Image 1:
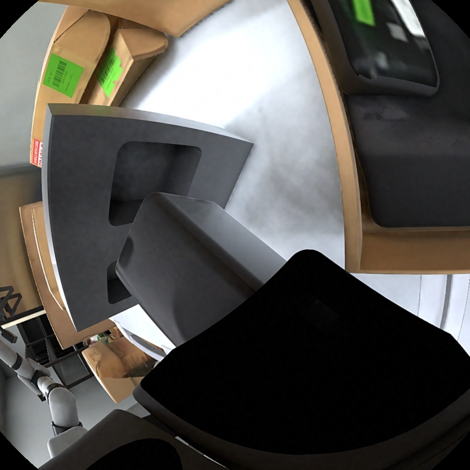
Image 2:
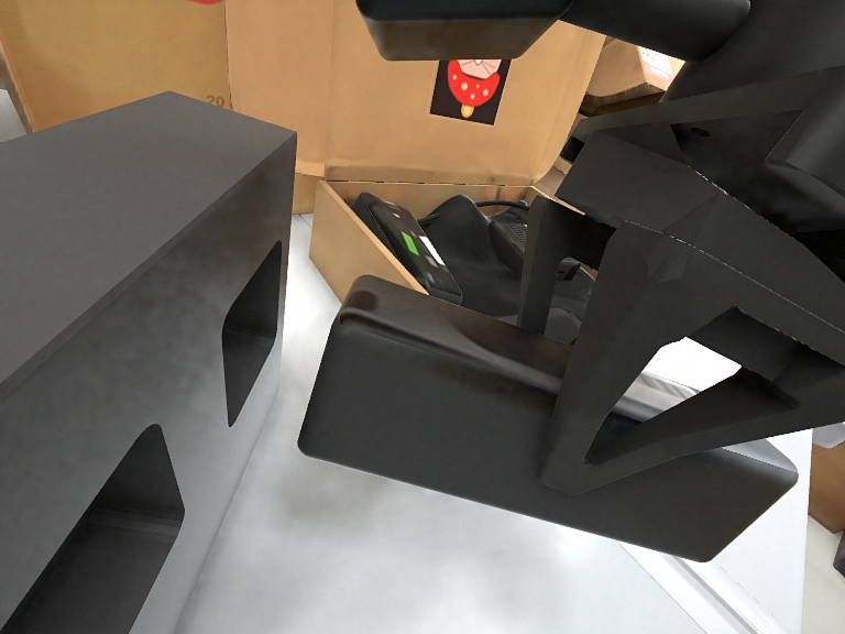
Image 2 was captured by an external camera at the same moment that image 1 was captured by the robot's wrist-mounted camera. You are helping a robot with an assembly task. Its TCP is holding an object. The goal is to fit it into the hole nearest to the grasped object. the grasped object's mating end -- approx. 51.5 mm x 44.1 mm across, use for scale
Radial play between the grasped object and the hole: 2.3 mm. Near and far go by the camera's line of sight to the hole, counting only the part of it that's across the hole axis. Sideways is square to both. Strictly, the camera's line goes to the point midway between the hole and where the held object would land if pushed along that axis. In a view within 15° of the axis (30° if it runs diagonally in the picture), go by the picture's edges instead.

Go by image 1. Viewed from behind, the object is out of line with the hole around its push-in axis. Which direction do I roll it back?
Counterclockwise

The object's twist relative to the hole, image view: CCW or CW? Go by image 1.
CW

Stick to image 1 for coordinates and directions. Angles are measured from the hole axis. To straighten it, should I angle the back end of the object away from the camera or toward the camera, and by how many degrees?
Toward the camera, 4 degrees

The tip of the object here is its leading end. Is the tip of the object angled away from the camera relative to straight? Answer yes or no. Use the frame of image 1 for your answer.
no

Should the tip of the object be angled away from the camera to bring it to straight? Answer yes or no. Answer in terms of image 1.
yes

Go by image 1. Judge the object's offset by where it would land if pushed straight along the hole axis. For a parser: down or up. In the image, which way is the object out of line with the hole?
down
